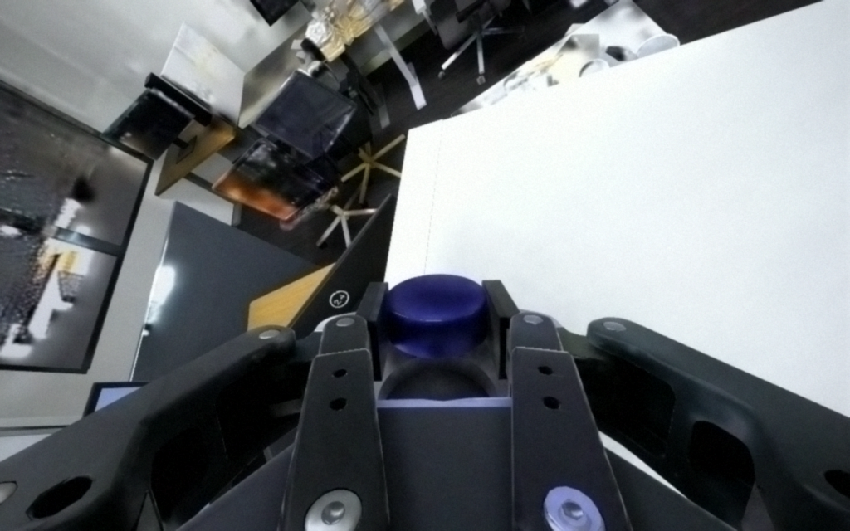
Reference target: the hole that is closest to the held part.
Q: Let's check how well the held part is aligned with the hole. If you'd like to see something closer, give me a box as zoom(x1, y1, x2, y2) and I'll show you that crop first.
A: zoom(270, 161, 640, 531)
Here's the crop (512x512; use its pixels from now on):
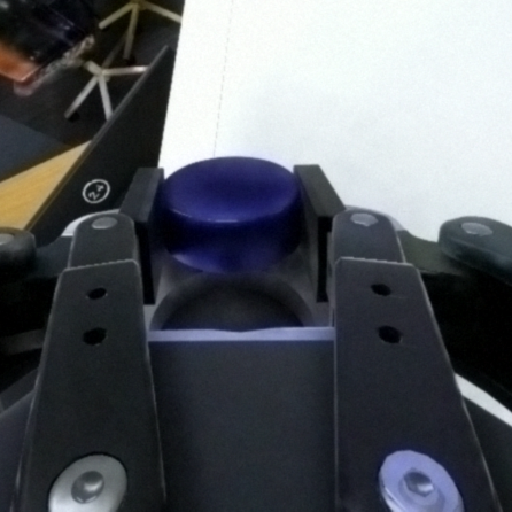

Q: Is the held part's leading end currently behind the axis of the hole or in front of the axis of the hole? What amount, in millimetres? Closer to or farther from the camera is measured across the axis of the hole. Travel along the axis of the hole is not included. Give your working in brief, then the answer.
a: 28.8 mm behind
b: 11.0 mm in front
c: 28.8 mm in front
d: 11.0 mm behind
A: Leading end at (231, 230), hole at (232, 332)
Gap along the axis ≈ 6.1 mm
Pushed straight in, it lands at (231, 244)
Its miss has a component of 86.4 px away from the viewer
Scale that way ≈ 3.0 px/mm
Offset = 86.4 / 3.0 = 28.8 mm
=> a

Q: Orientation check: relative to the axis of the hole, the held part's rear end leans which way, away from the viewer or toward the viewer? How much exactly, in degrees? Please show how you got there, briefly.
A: If it were straight, the held part would be seen about 43° from end-on
It's seen about 55° from end-on
Its rear end leans 55 - 43 = 12° away from the viewer, so its leading end points toward the viewer
=> 12° away

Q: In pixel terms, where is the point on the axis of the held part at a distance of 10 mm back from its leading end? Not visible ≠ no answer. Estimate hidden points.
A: (230, 202)
